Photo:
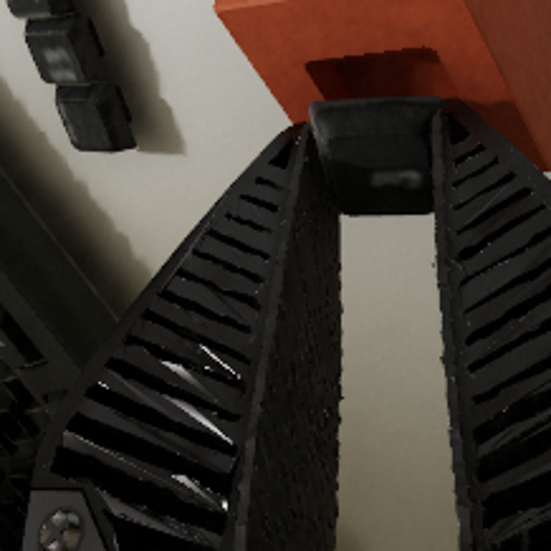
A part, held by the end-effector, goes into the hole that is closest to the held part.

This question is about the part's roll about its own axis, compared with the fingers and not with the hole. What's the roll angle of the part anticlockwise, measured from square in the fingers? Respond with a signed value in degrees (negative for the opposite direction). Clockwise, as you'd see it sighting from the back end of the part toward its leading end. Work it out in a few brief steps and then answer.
Across its leading end, its midline runs from (351, 127) to (423, 124)
Square in the fingers, that would run from (352, 131) to (422, 120)
So it's rolled about 9° clockwise
So: -9
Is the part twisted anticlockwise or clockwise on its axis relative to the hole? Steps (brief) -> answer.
Across its leading end, its midline runs from (351, 127) to (423, 124)
Matched to the hole, that would run from (353, 134) to (421, 117)
So it's rolled about 14° clockwise
So: clockwise
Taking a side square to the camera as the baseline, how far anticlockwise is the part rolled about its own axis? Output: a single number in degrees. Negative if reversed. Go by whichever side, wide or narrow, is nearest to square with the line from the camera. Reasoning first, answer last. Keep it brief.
Across its leading end, its midline runs from (351, 127) to (423, 124)
Square to the camera, that would run from (351, 121) to (423, 130)
So it's rolled about 13° anticlockwise
So: 13
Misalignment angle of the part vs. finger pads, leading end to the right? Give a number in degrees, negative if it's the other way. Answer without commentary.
0
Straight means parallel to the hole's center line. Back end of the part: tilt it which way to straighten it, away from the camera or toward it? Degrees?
Away from the camera, 14°
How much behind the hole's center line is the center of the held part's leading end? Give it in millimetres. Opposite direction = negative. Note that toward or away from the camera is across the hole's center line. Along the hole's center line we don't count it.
0.5
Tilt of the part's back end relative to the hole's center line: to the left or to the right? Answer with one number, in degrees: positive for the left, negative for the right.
-5
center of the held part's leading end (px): (387, 125)
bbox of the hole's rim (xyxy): [300, 45, 485, 150]
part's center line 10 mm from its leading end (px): (380, 175)
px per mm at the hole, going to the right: 7.2
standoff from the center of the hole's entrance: 4.0 mm
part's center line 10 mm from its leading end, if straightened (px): (371, 185)
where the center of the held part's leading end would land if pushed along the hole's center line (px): (392, 103)
